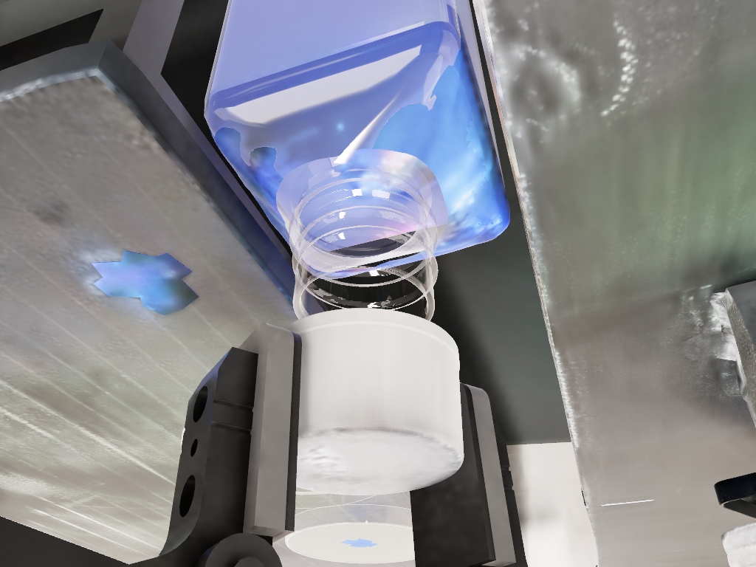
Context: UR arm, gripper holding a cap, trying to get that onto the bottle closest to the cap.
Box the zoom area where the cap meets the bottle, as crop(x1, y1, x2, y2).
crop(130, 160, 530, 560)
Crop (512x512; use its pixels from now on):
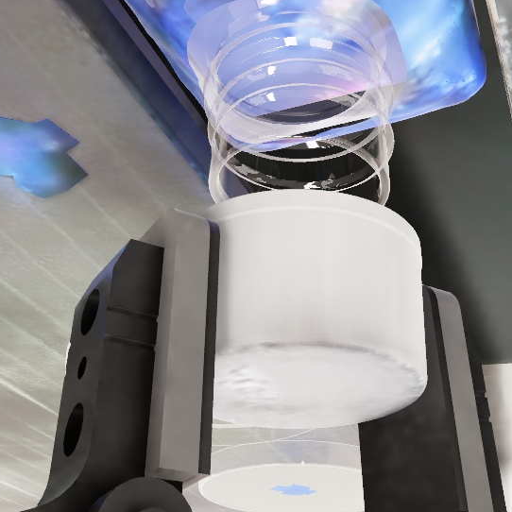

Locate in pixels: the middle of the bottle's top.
[298, 192]

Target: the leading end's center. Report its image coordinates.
[297, 253]

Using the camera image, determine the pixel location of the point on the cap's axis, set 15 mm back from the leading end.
[297, 339]

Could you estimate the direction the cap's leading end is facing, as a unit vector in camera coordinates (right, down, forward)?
[-0.01, -0.82, 0.57]

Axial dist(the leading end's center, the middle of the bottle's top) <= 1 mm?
No

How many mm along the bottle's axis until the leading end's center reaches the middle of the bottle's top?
16.4 mm

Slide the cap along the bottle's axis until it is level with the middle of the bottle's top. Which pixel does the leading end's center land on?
[298, 174]

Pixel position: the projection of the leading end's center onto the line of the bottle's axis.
[298, 271]

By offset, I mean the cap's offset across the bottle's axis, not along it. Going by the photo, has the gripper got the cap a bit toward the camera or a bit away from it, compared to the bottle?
A bit toward the camera, 5.9 mm.

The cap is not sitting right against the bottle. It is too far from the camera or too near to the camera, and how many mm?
Too near to the camera, by 5.9 mm.

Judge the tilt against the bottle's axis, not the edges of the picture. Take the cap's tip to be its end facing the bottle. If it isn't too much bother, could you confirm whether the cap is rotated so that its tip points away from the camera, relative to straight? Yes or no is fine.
No

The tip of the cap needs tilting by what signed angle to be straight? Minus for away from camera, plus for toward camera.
-2°
